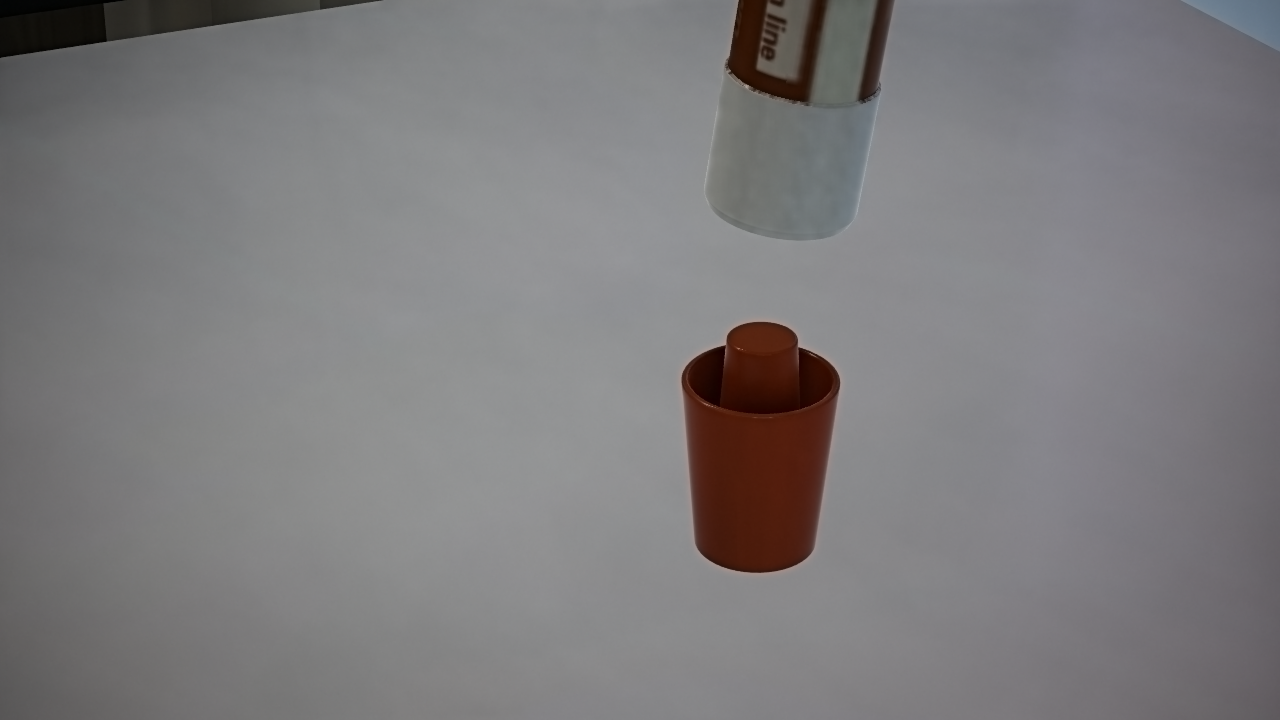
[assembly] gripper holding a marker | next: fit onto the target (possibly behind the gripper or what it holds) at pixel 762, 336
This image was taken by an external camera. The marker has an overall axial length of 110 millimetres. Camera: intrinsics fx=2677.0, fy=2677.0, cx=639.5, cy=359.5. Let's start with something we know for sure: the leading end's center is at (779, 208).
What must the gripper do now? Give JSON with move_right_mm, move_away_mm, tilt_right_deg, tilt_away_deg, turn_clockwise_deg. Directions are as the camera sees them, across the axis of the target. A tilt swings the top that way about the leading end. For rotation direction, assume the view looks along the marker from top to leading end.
{"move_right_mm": -1.5, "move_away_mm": 0.9, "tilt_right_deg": -7, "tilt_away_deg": 0, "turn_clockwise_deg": 0}
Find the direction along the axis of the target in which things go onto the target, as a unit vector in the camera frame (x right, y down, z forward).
[-0.01, 0.88, 0.47]
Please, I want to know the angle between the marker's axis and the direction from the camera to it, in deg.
66°
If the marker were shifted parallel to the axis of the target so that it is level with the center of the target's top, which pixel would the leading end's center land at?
(774, 340)
